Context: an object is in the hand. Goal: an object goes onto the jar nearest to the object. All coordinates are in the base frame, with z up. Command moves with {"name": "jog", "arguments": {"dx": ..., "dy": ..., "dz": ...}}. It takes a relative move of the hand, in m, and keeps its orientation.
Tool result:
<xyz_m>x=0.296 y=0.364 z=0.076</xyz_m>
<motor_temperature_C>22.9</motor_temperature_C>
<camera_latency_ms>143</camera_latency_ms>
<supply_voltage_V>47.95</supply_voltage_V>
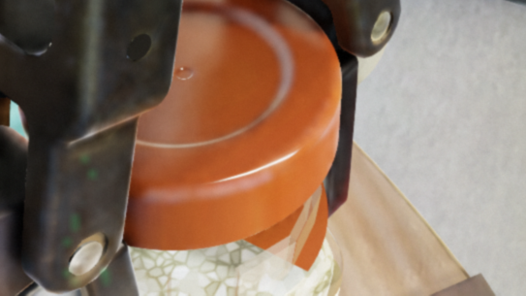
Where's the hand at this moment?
x=0.296 y=0.364 z=0.076
